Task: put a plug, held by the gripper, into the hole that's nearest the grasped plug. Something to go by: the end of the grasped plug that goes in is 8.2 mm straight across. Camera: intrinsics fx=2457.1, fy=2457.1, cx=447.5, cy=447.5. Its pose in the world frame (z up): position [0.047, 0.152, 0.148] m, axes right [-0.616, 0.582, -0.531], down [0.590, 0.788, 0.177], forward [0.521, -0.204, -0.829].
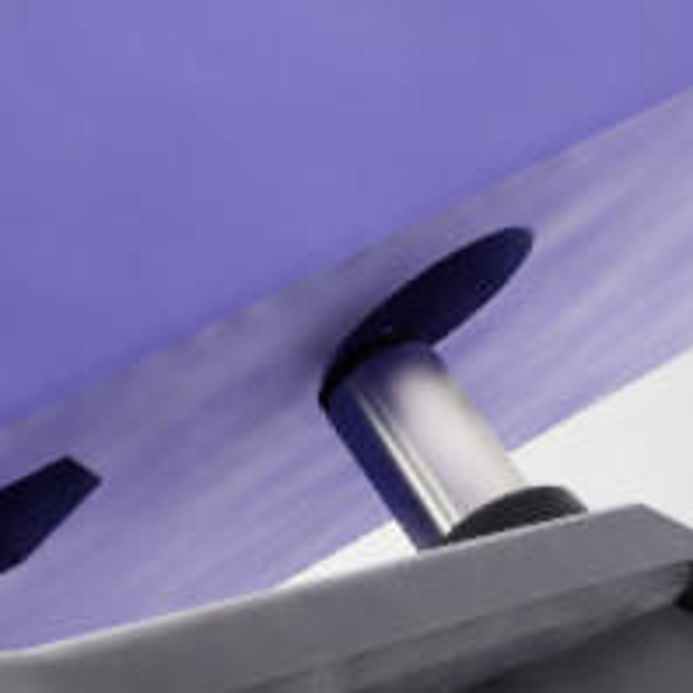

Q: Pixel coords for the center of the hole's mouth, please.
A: [427, 311]
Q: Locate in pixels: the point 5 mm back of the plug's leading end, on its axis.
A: [427, 452]
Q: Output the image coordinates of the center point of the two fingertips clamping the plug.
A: [411, 612]
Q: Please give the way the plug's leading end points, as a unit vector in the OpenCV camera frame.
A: [-0.52, -0.75, 0.42]
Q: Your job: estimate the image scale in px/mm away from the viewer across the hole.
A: 5.6
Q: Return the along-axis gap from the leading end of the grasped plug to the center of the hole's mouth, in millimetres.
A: 1.6 mm
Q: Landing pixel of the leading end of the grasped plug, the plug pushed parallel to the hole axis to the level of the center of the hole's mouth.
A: [347, 338]
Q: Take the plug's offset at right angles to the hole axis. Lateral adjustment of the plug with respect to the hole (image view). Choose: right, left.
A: Right
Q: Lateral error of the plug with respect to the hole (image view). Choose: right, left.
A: Left
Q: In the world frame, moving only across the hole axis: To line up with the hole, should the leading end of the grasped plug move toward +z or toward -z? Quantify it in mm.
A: -z, 5.7 mm
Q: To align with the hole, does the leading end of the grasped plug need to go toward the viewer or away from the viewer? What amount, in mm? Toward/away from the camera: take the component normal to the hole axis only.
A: Away, 4.5 mm
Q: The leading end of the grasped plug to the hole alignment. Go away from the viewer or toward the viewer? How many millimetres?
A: Away, 4.5 mm
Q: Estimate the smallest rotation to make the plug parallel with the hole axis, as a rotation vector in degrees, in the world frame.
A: [-12, 0, -6]
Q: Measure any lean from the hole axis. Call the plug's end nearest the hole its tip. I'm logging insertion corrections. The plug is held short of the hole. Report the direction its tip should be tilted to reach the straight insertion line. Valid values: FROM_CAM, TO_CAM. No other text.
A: TO_CAM
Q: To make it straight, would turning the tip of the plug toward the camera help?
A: Yes
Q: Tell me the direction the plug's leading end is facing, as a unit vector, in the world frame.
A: [0.10, -0.97, -0.20]
